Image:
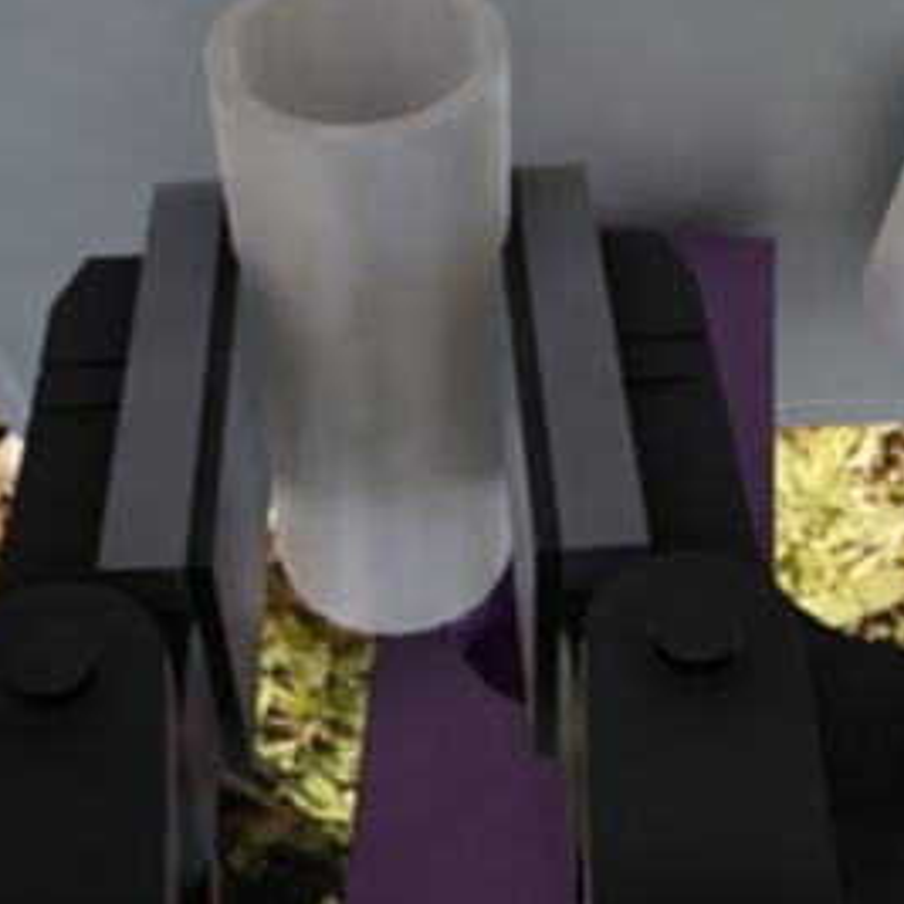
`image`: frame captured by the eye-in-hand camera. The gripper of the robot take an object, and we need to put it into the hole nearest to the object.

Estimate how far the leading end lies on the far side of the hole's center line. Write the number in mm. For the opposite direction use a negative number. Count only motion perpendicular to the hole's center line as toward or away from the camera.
-7.2
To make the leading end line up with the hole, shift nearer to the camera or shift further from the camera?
Further
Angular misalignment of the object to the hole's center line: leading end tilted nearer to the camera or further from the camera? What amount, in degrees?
Nearer, 13°
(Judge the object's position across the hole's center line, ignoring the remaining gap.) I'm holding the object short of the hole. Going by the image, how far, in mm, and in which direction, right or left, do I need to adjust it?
15.2 mm, right
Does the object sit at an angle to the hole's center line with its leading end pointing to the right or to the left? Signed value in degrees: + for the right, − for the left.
+3
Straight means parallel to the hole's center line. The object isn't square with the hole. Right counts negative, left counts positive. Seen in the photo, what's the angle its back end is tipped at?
3°
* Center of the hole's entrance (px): (560, 602)
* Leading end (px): (395, 538)
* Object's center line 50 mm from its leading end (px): (356, 45)
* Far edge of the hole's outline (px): (566, 499)
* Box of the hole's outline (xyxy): [447, 499, 674, 712]
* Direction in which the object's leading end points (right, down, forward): [0.03, 0.71, 0.71]
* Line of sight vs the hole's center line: 23°
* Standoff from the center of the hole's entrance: 27.9 mm
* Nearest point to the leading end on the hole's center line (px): (582, 474)
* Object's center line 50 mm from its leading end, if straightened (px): (385, 182)
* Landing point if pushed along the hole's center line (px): (399, 659)
